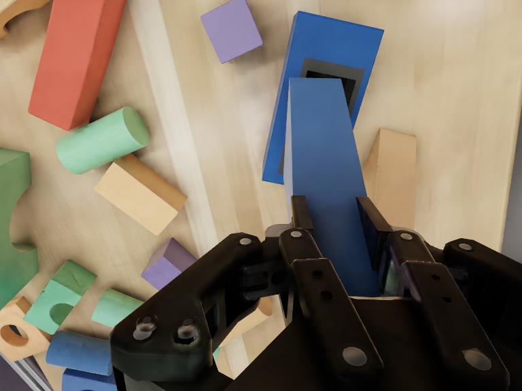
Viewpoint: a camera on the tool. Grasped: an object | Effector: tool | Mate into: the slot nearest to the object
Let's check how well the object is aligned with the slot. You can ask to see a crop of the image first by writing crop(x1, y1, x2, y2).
crop(160, 0, 480, 320)
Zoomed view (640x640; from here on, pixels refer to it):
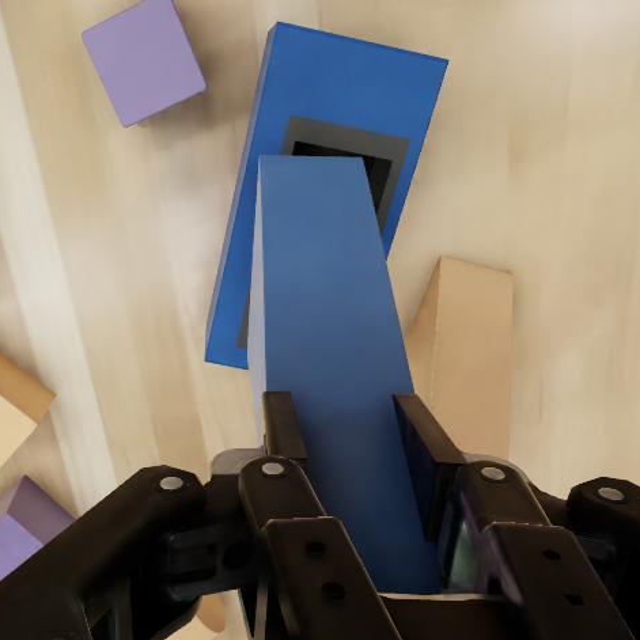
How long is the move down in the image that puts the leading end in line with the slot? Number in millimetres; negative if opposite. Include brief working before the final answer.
Leading end at (301,262), slot at (317,249)
Gap along the axis ≈ 24.5 mm
Pushed straight in, it lands at (294,248)
Its miss has a component of 1.3 px up in the image
Scale that way ≈ 2.47 px/mm
Offset = 1.3 / 2.47 = 0.5 mm
=> +0.5
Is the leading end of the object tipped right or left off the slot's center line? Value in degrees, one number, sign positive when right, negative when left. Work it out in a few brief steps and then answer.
Leading end at (301,262)
50 mm back along its center line: (319,297)
If it were straight, that would be at (319,300)
The difference has a component of 0.1 px left
At about 3.29 px/mm, that's 0.1 / 3.29 = 0.0 mm
Its tail end leans asin(0.0 / 50) = 0° that way
=> 0
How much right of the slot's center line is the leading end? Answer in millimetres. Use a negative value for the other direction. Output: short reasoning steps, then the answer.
Leading end at (301,262), slot at (317,249)
Gap along the axis ≈ 24.5 mm
Pushed straight in, it lands at (294,248)
Its miss has a component of 23.4 px left
Scale that way ≈ 2.48 px/mm
Offset = 23.4 / 2.48 = 9.4 mm
=> -9.4
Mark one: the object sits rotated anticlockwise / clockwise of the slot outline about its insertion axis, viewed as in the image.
anticlockwise
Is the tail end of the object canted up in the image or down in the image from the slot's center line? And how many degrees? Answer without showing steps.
1° up
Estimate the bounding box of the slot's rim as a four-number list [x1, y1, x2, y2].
[249, 139, 393, 347]
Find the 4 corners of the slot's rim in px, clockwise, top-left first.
(295,139), (393,160), (337,347), (249,330)
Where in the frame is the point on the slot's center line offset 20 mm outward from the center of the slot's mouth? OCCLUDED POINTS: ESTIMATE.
(324,261)
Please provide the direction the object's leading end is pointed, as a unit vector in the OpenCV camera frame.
[0.02, -0.38, 0.92]
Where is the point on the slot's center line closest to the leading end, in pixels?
(326,264)
